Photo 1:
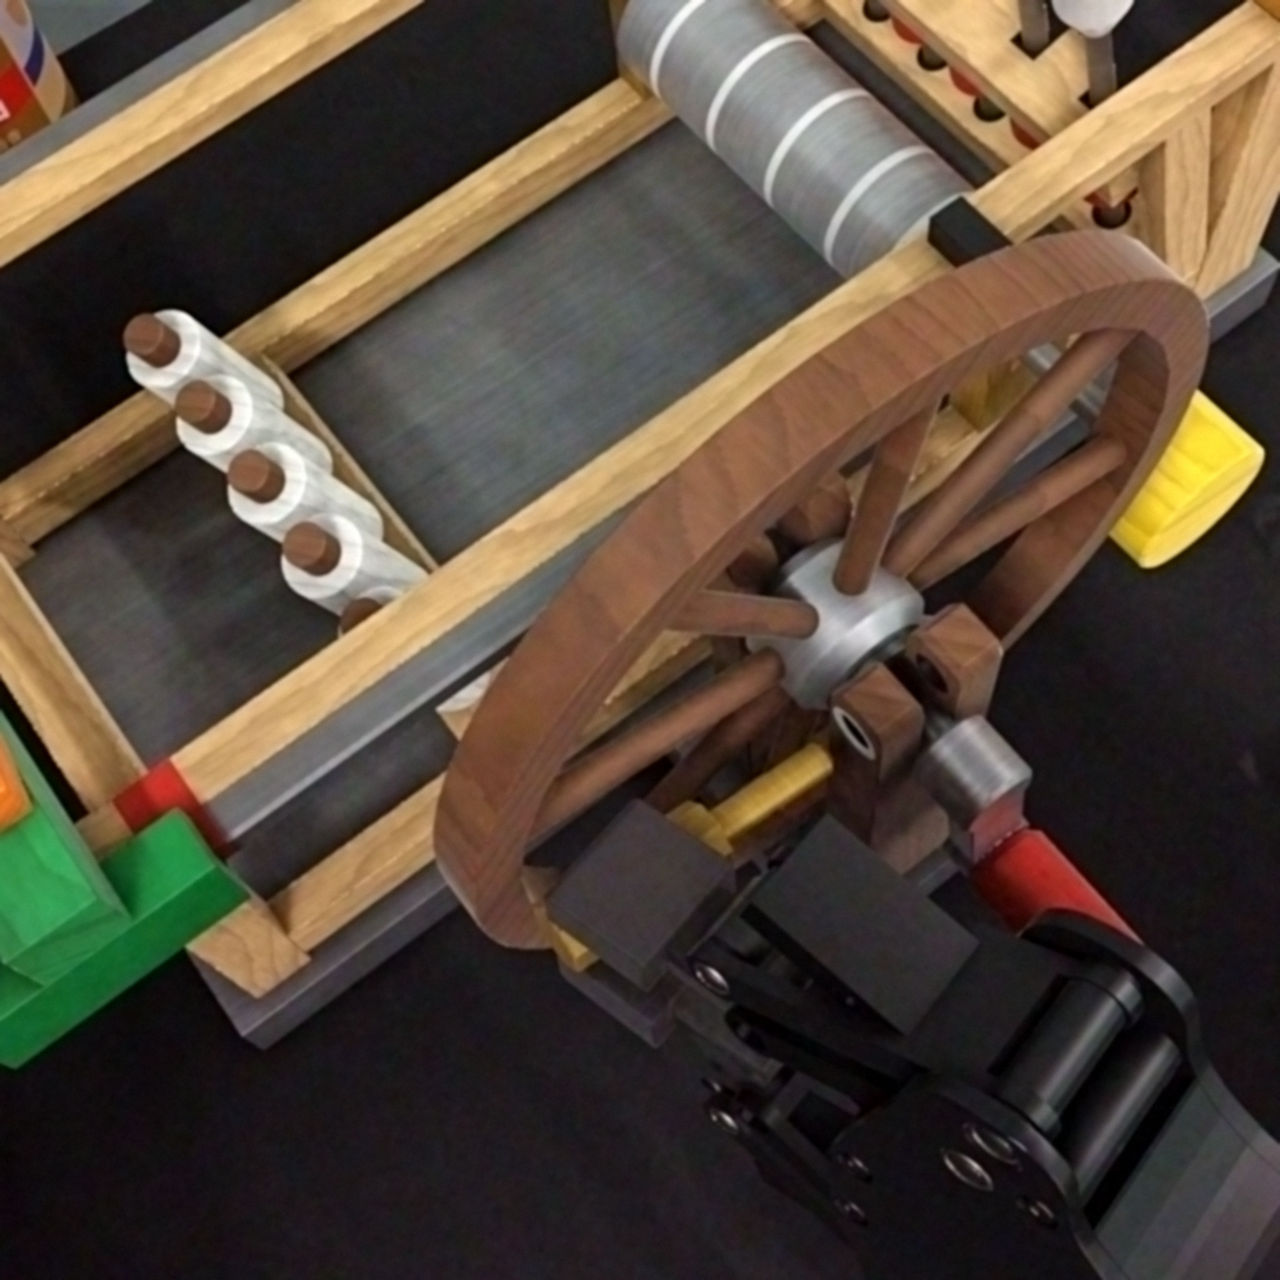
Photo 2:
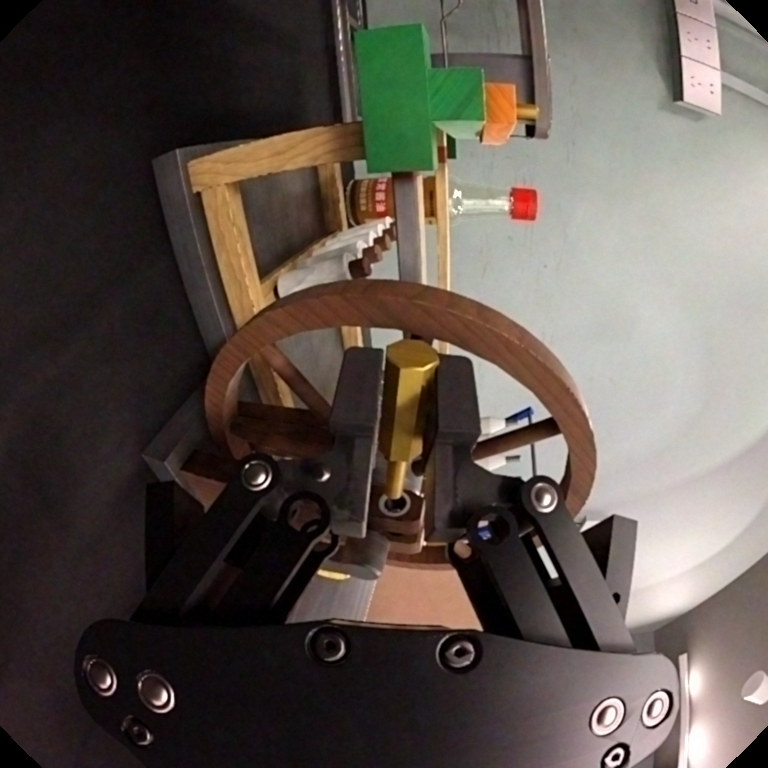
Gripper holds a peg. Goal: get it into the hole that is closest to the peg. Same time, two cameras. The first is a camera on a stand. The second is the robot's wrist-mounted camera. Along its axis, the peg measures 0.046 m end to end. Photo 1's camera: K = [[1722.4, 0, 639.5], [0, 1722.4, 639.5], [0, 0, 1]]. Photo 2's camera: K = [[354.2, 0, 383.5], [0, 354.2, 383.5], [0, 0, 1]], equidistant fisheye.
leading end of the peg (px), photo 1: (826, 755)
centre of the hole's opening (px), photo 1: (854, 732)
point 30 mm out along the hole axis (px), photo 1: (685, 863)
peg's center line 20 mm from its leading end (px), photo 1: (711, 832)
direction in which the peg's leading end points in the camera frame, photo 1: [0.81, -0.51, 0.30]
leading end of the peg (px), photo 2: (393, 493)
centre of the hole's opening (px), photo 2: (394, 503)
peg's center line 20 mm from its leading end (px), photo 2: (399, 445)
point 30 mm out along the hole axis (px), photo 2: (383, 429)
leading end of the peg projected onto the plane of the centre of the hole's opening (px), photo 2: (394, 503)
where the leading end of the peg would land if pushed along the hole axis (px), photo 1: (854, 732)
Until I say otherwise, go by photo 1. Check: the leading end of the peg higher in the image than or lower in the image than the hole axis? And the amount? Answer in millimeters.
0.0 mm
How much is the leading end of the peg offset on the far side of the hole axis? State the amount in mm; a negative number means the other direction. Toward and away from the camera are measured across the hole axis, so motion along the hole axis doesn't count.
0.0
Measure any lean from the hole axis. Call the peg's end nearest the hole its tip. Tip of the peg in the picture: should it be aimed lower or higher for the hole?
higher
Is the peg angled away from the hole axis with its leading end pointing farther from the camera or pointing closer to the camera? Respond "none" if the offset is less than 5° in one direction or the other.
farther
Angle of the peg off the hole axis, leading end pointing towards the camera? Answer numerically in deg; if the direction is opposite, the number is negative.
-9
